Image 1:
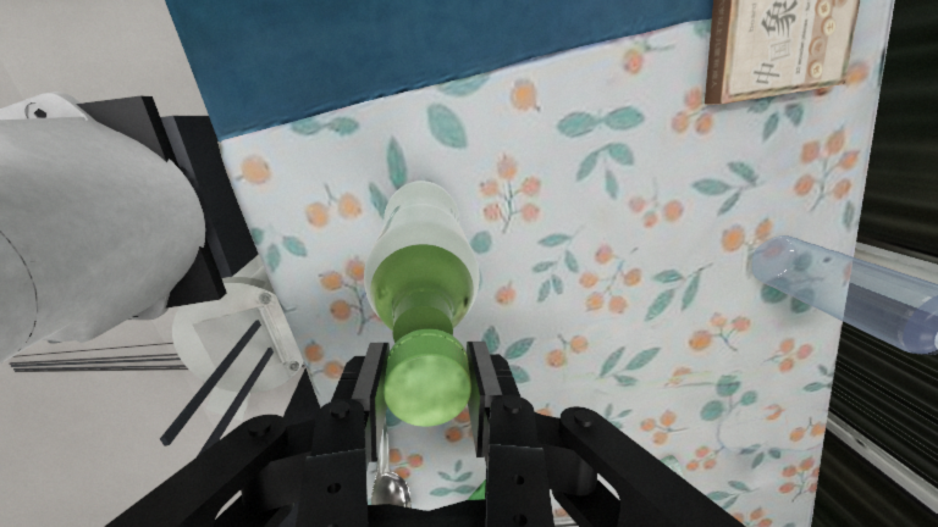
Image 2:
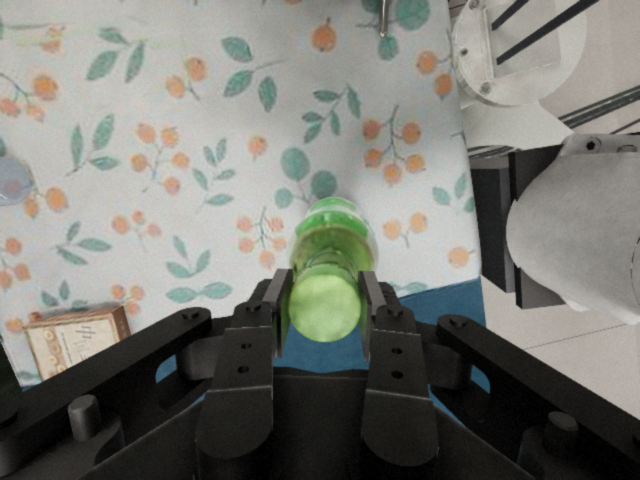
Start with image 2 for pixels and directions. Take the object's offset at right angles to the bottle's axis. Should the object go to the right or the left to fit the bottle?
It should go to the right.

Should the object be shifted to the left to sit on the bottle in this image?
No

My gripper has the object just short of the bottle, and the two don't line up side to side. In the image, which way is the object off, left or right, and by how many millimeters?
Left, 1.8 mm

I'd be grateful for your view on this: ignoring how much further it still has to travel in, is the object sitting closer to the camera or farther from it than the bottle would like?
closer

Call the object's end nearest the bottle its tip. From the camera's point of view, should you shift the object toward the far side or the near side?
The far side
